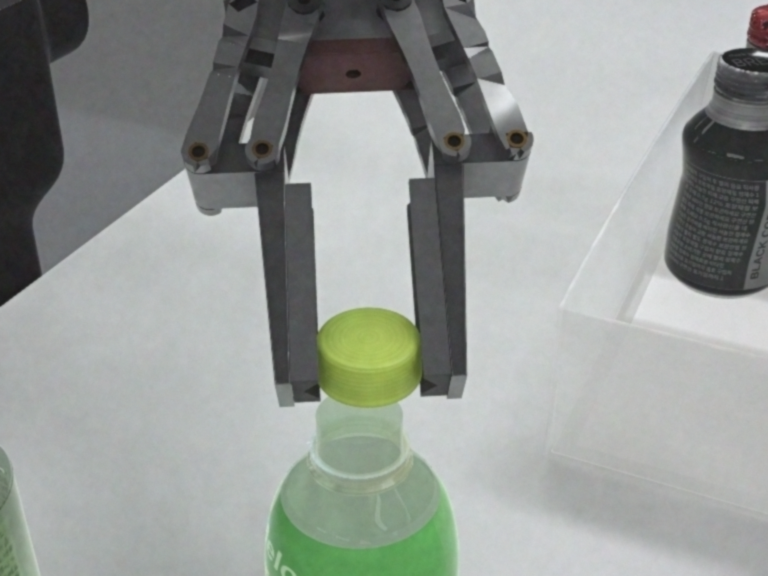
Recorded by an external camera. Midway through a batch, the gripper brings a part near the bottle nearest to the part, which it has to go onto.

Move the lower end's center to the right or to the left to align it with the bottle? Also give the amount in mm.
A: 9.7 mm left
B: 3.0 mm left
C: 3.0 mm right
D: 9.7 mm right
B
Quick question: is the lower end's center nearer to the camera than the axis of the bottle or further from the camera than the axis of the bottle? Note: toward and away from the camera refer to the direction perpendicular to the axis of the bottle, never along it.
Further
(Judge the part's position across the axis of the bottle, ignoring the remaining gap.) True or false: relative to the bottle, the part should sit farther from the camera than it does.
False
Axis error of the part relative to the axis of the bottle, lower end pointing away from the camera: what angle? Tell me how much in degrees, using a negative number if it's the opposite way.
3
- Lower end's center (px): (368, 372)
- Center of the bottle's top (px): (359, 414)
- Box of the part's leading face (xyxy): [315, 338, 422, 408]
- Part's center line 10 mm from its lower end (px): (368, 345)
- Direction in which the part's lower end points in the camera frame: [0.01, 0.81, 0.59]
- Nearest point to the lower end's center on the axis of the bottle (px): (358, 376)
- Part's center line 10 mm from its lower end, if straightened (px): (368, 343)
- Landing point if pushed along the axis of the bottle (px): (369, 410)
